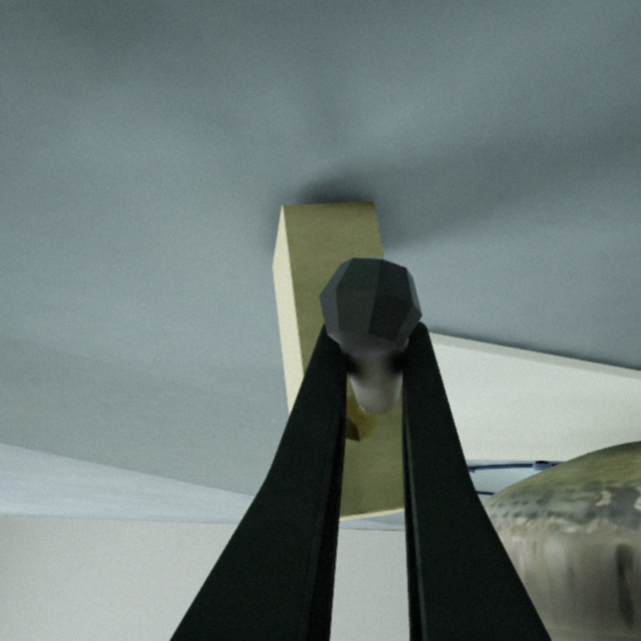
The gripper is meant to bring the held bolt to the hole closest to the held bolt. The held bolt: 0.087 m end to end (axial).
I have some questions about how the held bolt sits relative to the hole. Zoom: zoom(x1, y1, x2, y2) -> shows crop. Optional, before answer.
zoom(340, 310, 500, 470)
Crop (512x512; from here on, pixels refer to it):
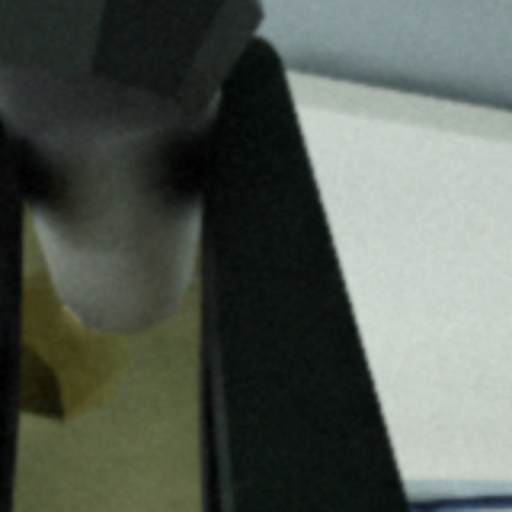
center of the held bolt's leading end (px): (121, 265)
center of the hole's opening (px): (55, 343)
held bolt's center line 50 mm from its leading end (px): (109, 133)
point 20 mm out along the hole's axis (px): (103, 293)
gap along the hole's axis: 18.2 mm
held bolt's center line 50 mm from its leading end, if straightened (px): (312, 60)
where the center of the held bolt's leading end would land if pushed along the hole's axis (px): (76, 313)
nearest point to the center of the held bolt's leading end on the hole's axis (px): (98, 298)

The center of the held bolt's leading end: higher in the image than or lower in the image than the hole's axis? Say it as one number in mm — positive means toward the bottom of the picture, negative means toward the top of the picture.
-2.7

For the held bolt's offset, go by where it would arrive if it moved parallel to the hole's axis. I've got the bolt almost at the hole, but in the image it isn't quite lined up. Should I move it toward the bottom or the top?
bottom

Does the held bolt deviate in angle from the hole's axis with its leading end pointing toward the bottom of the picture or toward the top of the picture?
up

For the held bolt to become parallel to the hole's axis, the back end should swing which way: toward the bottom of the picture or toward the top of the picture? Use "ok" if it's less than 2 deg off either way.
up

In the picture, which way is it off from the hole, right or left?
right

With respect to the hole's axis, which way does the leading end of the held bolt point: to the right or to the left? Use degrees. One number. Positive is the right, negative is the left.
13
